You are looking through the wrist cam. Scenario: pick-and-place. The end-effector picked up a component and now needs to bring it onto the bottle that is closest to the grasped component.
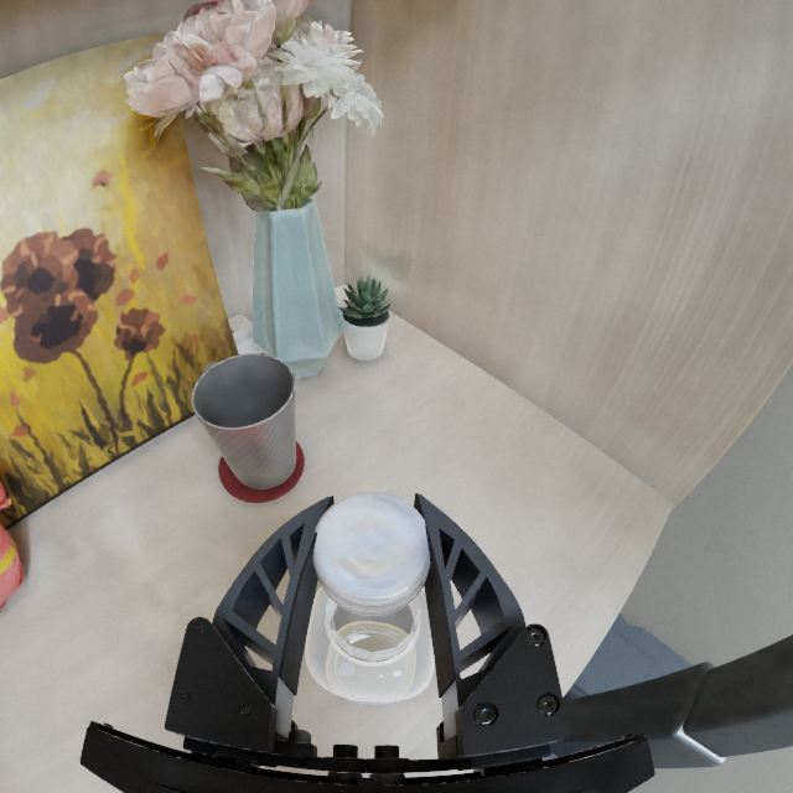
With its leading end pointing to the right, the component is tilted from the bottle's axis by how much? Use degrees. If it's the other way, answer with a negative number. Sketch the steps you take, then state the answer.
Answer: Leading end at (372, 561)
20 mm back along its center line: (372, 544)
If it were straight, that would be at (372, 538)
The difference has a component of 0.5 px to the left
At about 3.16 px/mm, that's 0.5 / 3.16 = 0.2 mm
Its top leans asin(0.2 / 20) = 1° that way, so its leading end points to the right
Answer: 1

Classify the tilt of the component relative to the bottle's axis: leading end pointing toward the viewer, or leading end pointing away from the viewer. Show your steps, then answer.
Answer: Leading end at (372, 561)
20 mm back along its center line: (372, 544)
If it were straight, that would be at (372, 538)
The difference has a component of 6.2 px toward the viewer
At about 2.82 px/mm, that's 6.2 / 2.82 = 2.2 mm
Its top leans asin(2.2 / 20) = 6° that way, so its leading end points away from the viewer
Answer: away

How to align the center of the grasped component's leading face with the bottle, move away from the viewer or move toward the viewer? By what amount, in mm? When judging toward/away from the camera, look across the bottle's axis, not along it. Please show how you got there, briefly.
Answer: Leading end at (372, 561), bottle at (373, 610)
Gap along the axis ≈ 10.7 mm
Pushed straight on, it lands at (372, 570)
Its miss has a component of 39.2 px away from the viewer
Scale that way ≈ 2.46 px/mm
Offset = 39.2 / 2.46 = 15.9 mm
Answer: 15.9 mm toward
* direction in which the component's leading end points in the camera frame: [-0.05, 0.62, 0.78]
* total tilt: 6°
